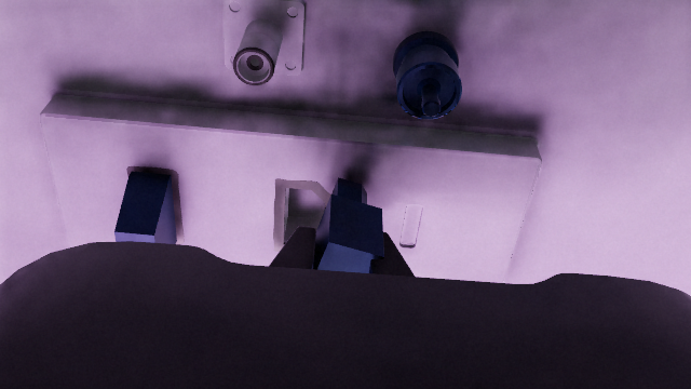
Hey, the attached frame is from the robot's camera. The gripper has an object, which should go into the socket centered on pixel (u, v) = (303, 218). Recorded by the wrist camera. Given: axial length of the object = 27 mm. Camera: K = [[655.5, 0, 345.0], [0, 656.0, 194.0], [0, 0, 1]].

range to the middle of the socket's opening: 16.6 cm
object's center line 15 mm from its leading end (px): [341, 248]
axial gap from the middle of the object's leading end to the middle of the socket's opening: 2.0 mm
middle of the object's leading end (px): [343, 208]
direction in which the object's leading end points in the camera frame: [0.02, -0.59, 0.81]
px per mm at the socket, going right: 4.0
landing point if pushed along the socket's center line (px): [343, 203]
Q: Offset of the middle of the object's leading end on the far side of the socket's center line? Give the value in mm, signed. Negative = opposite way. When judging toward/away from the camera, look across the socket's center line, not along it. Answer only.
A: -6.2
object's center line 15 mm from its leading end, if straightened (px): [340, 249]
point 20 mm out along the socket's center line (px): [296, 274]
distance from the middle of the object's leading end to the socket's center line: 11.3 mm
